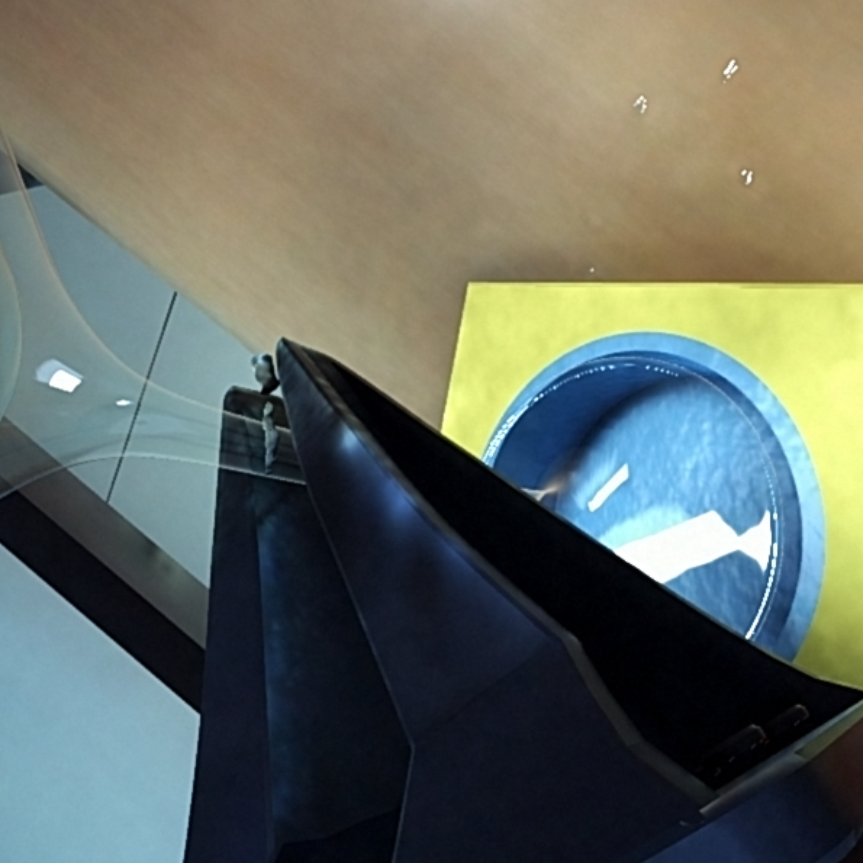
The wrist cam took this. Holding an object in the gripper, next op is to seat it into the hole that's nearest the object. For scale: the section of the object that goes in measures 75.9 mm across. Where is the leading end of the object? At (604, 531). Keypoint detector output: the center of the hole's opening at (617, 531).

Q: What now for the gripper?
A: Swing the object's back end 5° down in the image and 3° away from the camera, pivoting on its leading end. Then guide it straight in.
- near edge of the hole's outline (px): (802, 538)
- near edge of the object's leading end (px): (785, 540)
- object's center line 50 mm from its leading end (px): (448, 496)
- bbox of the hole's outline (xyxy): [480, 350, 801, 725]
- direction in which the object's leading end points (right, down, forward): [0.54, 0.21, 0.81]
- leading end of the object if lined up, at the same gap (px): (606, 530)
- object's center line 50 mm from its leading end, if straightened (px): (432, 525)
